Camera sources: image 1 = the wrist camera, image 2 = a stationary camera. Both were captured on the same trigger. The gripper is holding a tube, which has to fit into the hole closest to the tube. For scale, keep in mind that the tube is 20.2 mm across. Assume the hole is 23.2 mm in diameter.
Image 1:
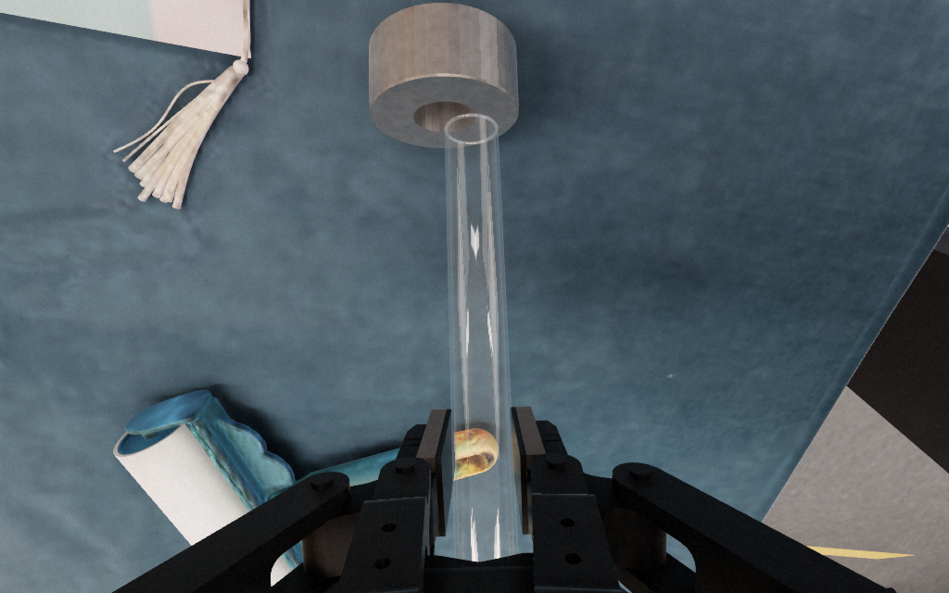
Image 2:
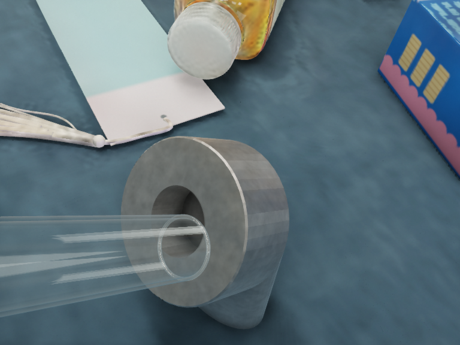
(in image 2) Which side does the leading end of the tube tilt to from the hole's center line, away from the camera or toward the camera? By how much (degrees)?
4.4° away
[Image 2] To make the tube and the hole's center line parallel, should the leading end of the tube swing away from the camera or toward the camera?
Toward
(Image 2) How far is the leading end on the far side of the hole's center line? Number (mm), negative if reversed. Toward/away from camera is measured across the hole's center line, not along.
-5
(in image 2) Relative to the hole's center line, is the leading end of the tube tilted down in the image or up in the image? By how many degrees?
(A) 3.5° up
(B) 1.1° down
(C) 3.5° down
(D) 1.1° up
C
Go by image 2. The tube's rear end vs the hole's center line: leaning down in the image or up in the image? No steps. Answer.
Up
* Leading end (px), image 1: (471, 128)
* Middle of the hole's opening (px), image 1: (444, 117)
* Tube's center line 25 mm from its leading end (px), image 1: (473, 190)
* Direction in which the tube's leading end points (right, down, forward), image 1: [-0.03, -0.98, 0.19]
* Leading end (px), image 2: (184, 247)
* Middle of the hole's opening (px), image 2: (176, 221)
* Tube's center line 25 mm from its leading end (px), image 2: (124, 253)
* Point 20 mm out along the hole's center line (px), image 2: (128, 227)
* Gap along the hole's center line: 4 mm
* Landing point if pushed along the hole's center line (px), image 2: (192, 245)
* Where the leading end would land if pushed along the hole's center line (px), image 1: (470, 119)
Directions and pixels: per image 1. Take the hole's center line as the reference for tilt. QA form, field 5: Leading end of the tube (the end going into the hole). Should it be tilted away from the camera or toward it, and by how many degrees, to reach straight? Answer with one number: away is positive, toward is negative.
-5.6°
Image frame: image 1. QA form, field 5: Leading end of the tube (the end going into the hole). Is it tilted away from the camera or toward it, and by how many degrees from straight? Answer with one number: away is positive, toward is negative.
5.6°
